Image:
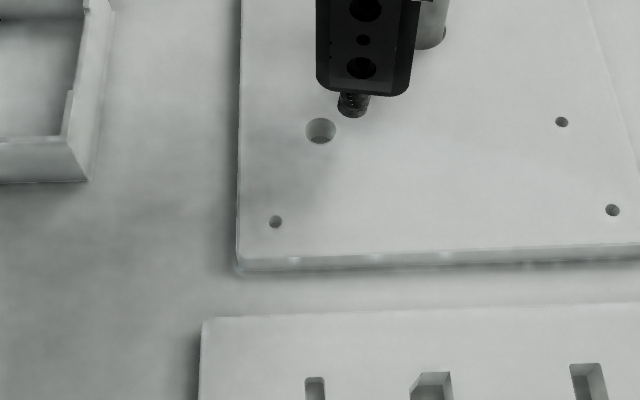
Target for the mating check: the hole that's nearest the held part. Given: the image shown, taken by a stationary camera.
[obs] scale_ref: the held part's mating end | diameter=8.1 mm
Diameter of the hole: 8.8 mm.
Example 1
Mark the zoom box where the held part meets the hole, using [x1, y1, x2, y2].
[260, 40, 430, 210]
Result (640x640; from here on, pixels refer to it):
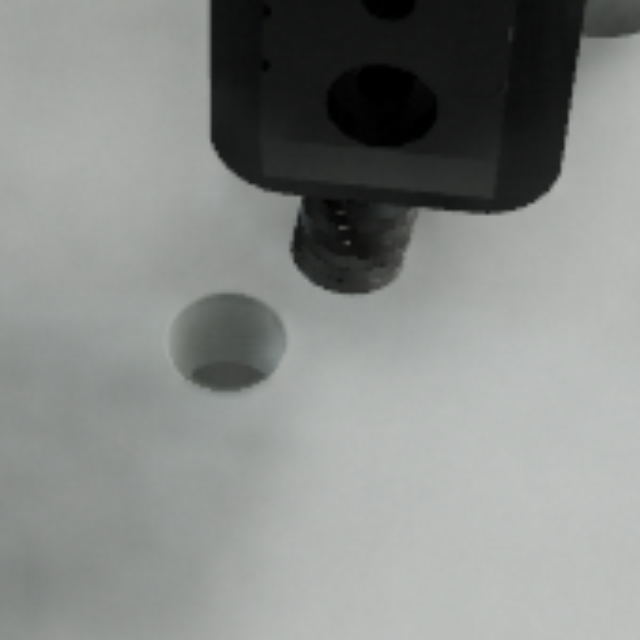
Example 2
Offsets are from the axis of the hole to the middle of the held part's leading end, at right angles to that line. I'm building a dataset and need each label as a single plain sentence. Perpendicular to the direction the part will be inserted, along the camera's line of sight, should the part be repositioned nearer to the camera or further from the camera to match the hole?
It should be repositioned further from the camera.
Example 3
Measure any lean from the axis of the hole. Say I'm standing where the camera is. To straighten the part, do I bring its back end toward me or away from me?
Toward
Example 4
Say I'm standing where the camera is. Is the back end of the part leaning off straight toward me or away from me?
Away
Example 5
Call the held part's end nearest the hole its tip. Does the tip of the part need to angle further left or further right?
Further right
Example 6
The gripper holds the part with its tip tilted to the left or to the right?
The tip is tilted to the left.
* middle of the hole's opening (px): [226, 340]
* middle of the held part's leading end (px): [346, 257]
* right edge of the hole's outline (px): [285, 342]
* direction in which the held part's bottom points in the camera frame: [-0.14, 0.57, 0.81]
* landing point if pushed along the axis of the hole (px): [340, 356]
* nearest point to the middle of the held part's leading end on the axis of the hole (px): [226, 241]
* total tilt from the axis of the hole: 9.5 degrees
